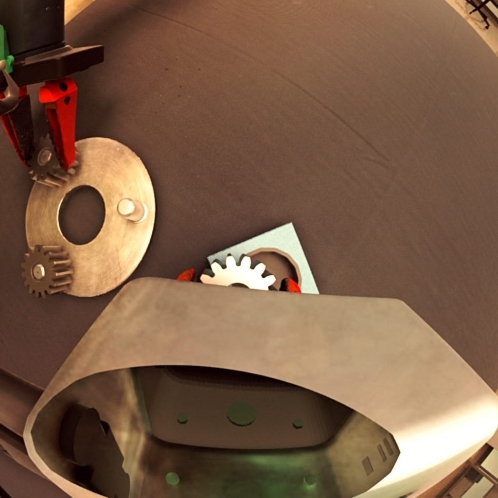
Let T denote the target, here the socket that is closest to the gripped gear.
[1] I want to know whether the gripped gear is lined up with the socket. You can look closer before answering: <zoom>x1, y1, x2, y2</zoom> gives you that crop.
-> <zoom>90, 180, 320, 410</zoom>
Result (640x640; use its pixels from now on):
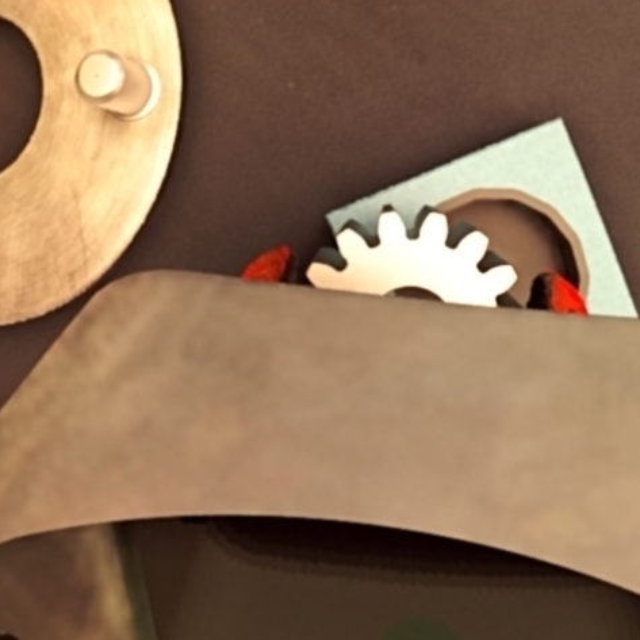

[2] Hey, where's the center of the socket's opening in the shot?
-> (493, 287)

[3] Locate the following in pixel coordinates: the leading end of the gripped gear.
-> (405, 302)

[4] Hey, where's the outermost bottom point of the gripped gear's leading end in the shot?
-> (406, 396)

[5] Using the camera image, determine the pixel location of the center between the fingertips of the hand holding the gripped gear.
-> (415, 262)

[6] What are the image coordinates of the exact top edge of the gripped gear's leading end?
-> (405, 202)

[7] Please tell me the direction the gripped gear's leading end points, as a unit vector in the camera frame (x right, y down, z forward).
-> [-0.09, -0.03, 1.00]

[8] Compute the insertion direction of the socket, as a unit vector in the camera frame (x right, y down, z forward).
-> [-0.10, -0.01, 1.00]

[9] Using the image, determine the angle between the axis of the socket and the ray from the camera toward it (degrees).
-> 13

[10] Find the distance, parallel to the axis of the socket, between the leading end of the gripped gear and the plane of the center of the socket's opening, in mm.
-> Can't tell exactly from nearly end-on: roughly 10 to 28 mm. A look from the side would help.

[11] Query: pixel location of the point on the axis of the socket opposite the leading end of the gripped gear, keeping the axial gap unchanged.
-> (513, 304)

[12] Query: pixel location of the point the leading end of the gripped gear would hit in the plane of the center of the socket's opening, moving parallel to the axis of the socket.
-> (401, 284)

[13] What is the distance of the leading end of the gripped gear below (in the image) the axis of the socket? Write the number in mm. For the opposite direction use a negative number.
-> -0.9

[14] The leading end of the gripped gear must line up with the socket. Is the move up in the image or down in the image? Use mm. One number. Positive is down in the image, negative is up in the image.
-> 0.9

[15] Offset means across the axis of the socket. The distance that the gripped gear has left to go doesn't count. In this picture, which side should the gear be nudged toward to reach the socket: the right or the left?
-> It should be nudged toward the right.

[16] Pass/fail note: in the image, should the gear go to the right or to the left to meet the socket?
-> To the right

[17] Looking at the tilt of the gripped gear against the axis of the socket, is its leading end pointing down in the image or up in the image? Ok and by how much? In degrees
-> 1 degree up
